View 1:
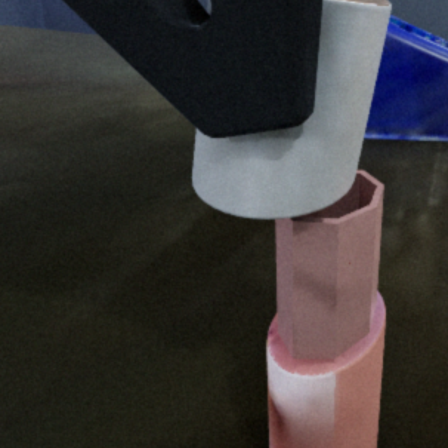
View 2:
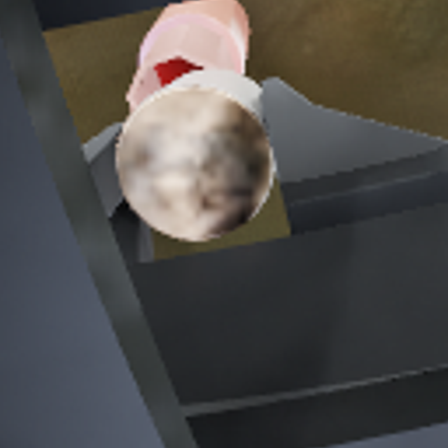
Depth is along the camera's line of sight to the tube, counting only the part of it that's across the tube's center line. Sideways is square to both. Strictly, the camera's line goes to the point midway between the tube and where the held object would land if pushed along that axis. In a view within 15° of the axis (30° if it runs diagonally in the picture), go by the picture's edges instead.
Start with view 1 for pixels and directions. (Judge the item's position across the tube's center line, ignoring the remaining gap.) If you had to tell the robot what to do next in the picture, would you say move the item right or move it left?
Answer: I'd say move it right.

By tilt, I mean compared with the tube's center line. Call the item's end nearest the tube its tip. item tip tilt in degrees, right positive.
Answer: -8

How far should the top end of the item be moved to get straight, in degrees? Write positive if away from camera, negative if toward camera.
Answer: +4°

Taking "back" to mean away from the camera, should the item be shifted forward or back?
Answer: back
